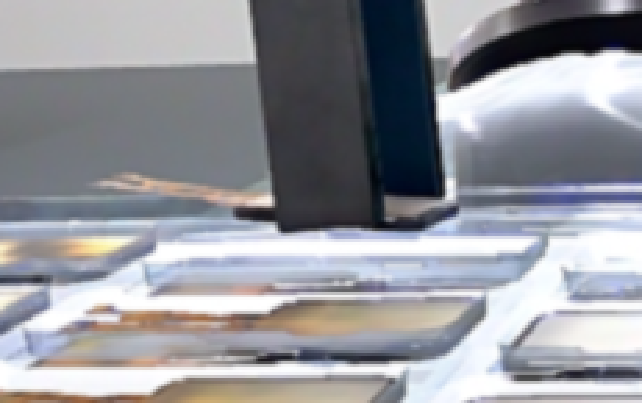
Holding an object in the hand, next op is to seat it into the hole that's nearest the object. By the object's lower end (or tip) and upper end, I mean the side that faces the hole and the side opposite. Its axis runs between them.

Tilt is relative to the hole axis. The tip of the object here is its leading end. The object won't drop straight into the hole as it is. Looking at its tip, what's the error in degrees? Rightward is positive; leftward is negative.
-6°

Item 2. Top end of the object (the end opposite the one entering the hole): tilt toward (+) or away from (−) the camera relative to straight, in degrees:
-2°
